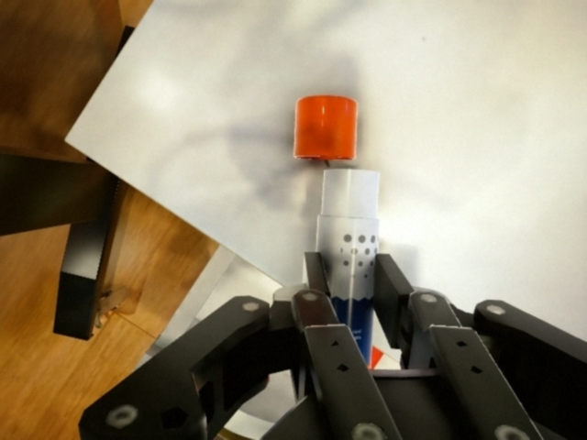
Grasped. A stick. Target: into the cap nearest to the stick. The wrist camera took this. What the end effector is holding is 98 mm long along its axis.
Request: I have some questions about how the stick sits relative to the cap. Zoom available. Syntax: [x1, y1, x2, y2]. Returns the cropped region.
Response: [230, 40, 520, 330]
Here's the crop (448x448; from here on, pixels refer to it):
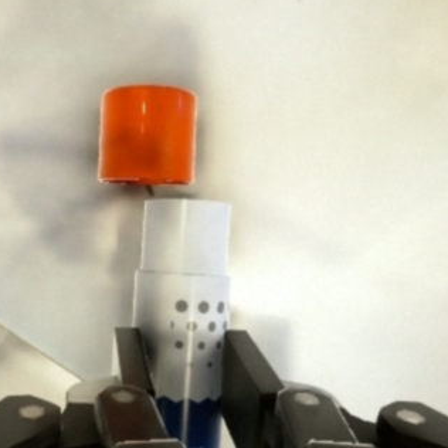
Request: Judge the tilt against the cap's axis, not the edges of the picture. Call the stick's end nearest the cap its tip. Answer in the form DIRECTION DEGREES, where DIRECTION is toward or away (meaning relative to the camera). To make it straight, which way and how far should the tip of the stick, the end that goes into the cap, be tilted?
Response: toward 4
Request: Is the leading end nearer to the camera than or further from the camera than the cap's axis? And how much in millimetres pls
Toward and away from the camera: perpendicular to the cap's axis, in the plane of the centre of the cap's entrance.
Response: Can't tell exactly from this view: somewhere between 27.0 mm nearer and 1.0 mm nearer. A closer look or another angle would help.
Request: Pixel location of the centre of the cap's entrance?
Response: (145, 182)
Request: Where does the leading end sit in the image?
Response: (187, 203)
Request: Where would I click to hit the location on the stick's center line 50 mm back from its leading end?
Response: (176, 382)
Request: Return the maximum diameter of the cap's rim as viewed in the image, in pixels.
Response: 87 px
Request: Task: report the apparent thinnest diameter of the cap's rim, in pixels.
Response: 5 px
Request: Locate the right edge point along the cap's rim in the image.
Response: (189, 183)
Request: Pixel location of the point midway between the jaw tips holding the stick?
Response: (178, 362)
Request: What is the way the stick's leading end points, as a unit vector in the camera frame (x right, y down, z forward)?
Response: [0.06, -1.00, -0.03]
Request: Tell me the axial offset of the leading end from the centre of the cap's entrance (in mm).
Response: 5.7 mm
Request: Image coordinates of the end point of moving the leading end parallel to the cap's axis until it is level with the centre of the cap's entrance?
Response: (188, 182)
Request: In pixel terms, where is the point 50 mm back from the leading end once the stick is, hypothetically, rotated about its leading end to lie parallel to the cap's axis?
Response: (178, 380)
